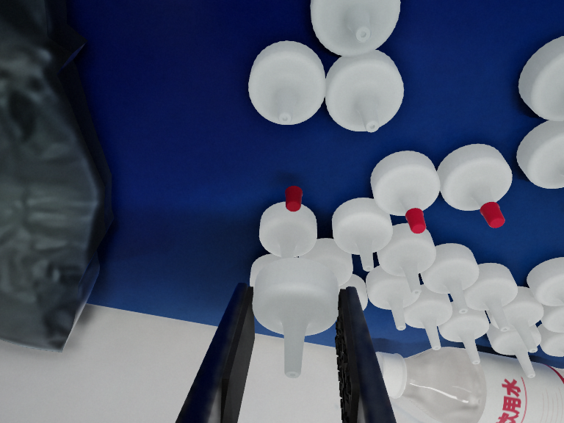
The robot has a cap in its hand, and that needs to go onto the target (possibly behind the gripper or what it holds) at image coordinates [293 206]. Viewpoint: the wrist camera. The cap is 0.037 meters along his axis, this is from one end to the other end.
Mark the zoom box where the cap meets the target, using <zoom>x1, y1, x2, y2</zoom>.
<zoom>210, 170, 430, 390</zoom>
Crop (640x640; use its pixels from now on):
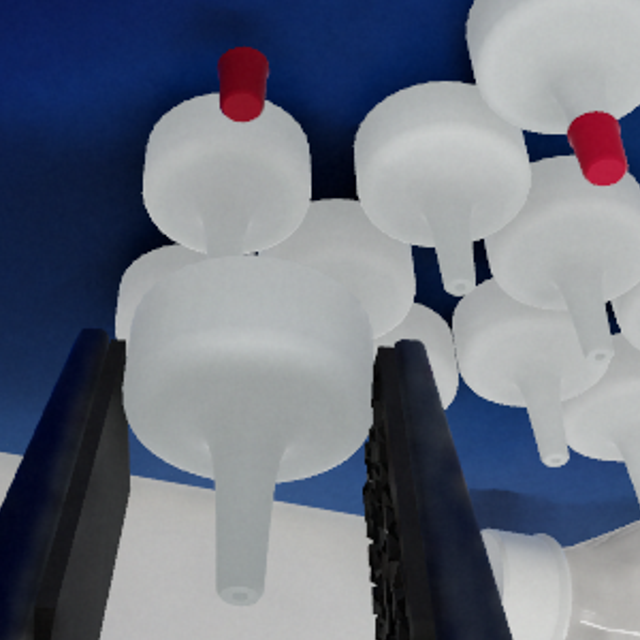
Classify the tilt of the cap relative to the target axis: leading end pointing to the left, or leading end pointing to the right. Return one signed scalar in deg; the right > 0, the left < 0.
1
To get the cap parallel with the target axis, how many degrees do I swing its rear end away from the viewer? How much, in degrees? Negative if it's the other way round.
0
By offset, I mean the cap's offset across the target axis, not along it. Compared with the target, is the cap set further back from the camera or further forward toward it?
Further back
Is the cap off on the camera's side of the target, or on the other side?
the other side
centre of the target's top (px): (242, 108)
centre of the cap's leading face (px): (251, 336)
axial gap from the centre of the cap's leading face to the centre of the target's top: 33.0 mm
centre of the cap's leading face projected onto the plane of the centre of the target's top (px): (253, 171)
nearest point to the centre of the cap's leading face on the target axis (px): (238, 271)
